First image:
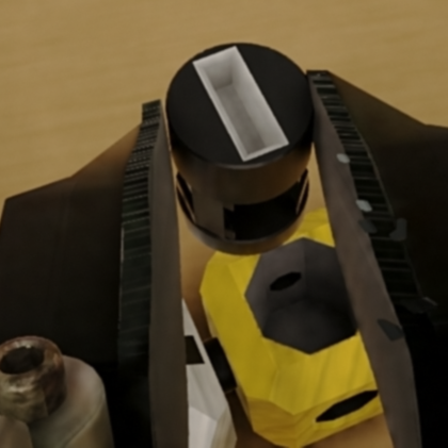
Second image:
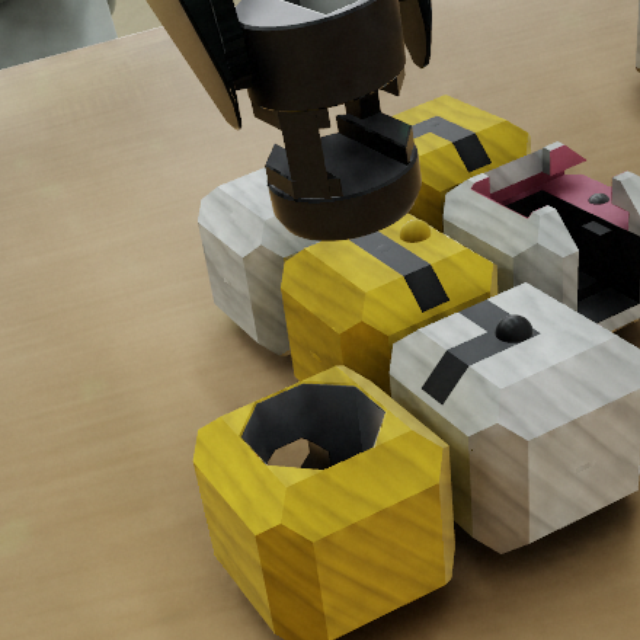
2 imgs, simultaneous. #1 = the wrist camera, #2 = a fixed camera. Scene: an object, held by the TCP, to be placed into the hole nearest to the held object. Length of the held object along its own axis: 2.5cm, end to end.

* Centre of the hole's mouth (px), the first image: (306, 292)
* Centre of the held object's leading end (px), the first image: (242, 202)
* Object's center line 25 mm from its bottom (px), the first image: (239, 103)
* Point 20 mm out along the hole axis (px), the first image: (303, 236)
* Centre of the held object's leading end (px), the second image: (348, 208)
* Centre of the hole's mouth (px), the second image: (312, 423)
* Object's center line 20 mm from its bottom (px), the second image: (319, 42)
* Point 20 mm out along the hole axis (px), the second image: (293, 296)
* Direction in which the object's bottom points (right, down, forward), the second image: [0.27, 0.78, 0.57]
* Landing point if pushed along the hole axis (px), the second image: (371, 414)
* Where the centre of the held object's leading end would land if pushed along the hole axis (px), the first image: (256, 292)

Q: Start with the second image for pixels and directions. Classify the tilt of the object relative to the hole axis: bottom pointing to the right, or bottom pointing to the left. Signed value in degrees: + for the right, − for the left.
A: +3

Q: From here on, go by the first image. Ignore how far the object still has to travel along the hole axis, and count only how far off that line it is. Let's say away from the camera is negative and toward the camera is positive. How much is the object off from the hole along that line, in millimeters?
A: -0.7 mm

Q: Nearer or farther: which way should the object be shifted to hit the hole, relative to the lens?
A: Nearer
